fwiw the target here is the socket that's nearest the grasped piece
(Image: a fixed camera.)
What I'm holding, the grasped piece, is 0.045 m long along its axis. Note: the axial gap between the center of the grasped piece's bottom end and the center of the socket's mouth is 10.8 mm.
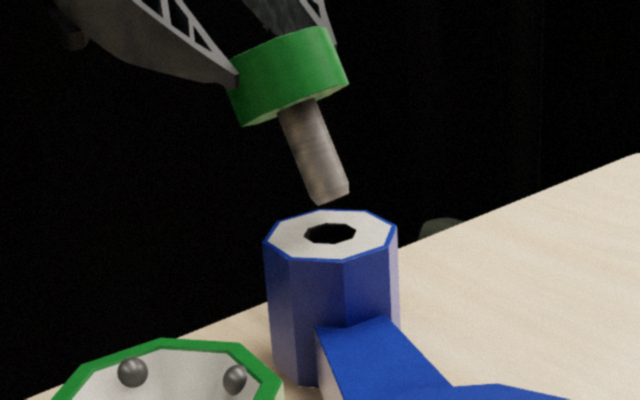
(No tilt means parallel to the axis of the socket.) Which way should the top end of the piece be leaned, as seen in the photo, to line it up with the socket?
Right
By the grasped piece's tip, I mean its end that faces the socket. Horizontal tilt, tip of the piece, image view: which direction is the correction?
Left
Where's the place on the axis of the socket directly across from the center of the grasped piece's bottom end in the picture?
[327, 197]
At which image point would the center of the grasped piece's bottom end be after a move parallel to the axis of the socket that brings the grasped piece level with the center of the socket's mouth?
[335, 235]
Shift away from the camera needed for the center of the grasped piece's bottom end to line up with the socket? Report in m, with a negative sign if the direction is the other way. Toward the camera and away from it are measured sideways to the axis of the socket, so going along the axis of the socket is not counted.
0.0017
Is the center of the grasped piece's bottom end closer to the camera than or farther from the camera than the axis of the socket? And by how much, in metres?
closer, 0.0017 m
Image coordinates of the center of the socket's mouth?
[330, 233]
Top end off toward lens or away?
away
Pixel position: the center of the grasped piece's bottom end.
[333, 199]
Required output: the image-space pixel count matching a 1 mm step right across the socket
3.5
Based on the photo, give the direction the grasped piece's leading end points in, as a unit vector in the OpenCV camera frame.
[0.37, 0.93, 0.03]
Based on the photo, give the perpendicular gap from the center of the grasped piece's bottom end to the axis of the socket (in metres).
0.0023 m
